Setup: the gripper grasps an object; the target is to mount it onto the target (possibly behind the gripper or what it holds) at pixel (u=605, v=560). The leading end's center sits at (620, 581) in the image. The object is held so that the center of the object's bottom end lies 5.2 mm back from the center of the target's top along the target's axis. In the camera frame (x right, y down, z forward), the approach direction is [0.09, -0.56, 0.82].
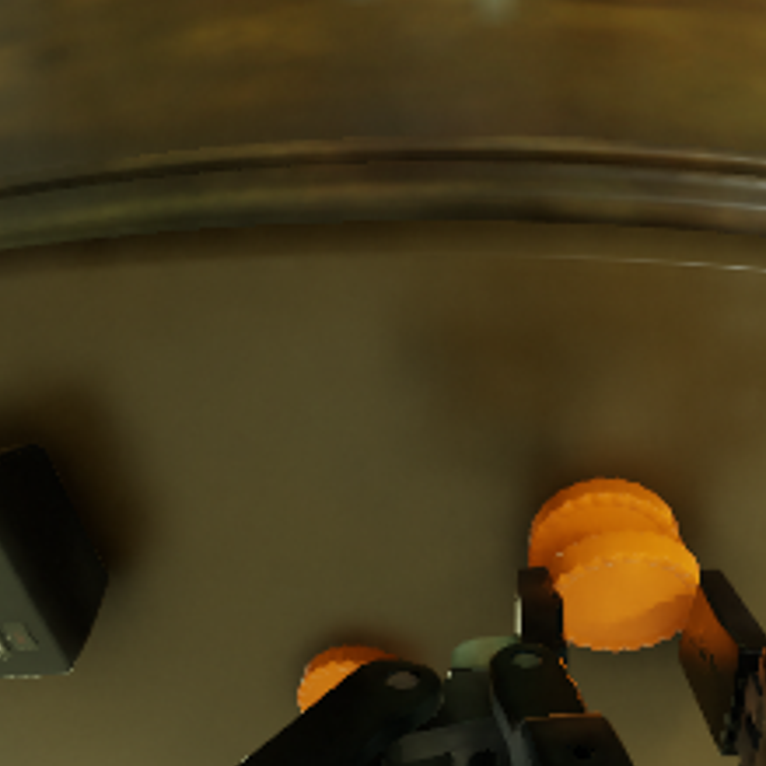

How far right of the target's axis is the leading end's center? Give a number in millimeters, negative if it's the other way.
3
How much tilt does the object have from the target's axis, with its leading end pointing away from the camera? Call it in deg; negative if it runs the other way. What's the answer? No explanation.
-15
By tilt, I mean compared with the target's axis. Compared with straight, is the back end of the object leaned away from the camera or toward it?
Away from the camera
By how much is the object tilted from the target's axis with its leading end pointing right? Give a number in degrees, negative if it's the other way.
-1
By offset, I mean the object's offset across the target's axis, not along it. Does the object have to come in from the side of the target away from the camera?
Yes
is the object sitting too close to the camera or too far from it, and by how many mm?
too far from the camera, 2 mm
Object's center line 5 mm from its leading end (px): (622, 600)
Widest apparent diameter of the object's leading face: 156 px
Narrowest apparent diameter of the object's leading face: 97 px
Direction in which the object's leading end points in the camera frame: [0.02, -0.75, 0.66]
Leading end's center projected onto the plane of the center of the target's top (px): (619, 565)
